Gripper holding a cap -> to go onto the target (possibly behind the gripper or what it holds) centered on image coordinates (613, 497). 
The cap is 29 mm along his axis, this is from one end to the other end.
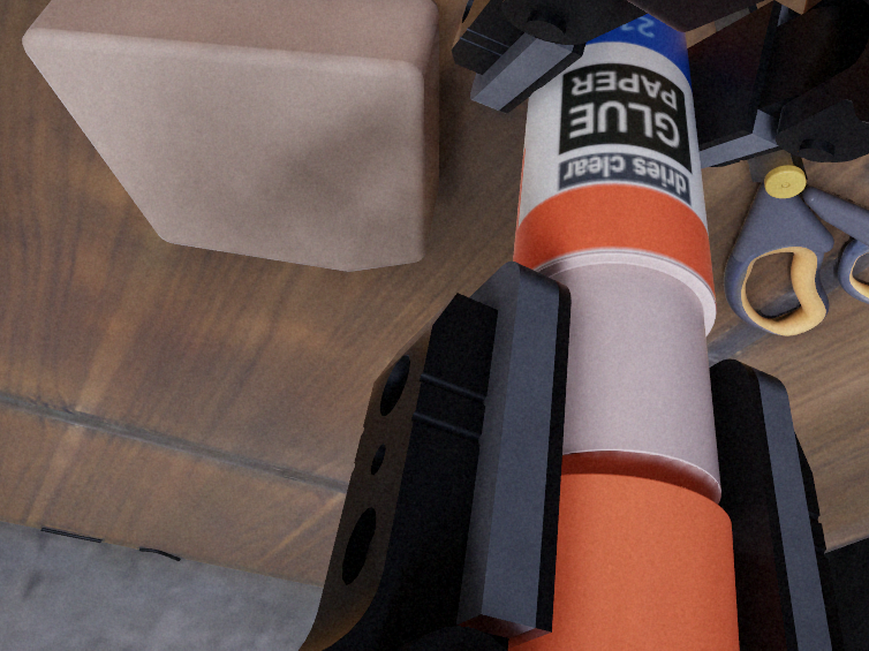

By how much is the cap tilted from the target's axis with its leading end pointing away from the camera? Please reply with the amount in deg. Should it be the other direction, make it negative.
-1
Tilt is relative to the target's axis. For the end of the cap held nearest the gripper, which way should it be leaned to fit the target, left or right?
right
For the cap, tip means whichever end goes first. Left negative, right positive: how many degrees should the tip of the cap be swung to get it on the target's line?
-2°
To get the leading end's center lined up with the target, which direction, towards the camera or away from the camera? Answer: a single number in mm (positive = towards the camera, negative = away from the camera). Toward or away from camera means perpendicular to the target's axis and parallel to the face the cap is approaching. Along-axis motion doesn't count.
0
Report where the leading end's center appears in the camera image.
(605, 523)
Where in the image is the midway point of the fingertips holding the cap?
(608, 400)
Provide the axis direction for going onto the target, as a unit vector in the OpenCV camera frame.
[0.03, -0.74, 0.67]
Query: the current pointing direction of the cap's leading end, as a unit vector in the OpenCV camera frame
[0.06, -0.75, 0.66]
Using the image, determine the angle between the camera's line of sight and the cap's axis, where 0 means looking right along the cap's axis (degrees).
70
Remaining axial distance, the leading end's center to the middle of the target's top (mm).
3 mm
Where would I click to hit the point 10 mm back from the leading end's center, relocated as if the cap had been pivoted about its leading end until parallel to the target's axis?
(605, 623)
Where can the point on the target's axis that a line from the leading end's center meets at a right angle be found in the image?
(613, 522)
